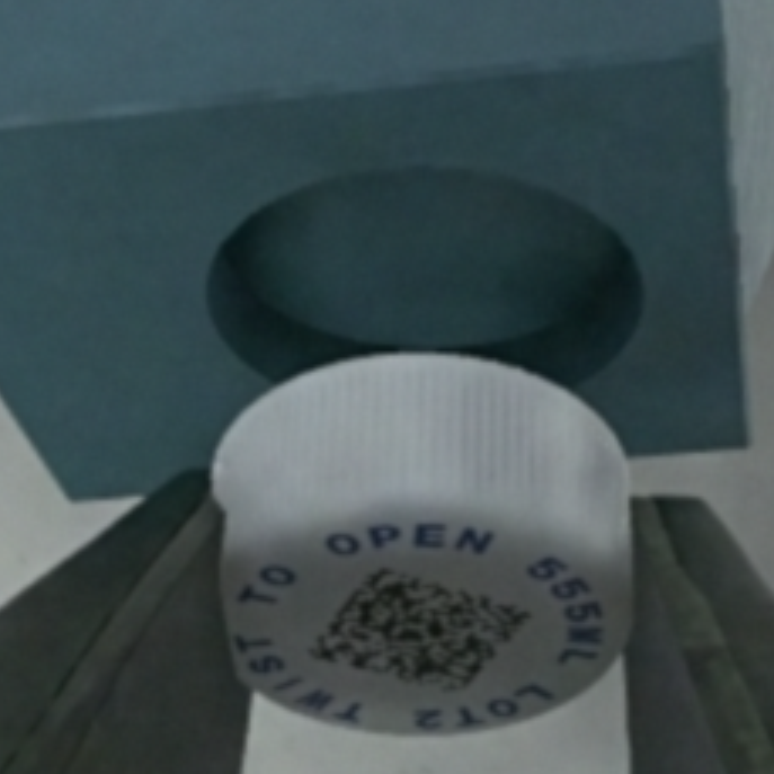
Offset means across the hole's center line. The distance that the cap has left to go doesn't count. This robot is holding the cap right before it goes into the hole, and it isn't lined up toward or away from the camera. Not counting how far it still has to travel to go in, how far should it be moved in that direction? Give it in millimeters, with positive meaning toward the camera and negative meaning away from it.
-4 mm
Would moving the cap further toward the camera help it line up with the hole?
No
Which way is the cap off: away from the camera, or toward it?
toward
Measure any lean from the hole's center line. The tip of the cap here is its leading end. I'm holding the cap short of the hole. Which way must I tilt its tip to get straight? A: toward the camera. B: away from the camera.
A
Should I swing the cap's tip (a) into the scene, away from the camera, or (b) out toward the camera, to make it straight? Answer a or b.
b
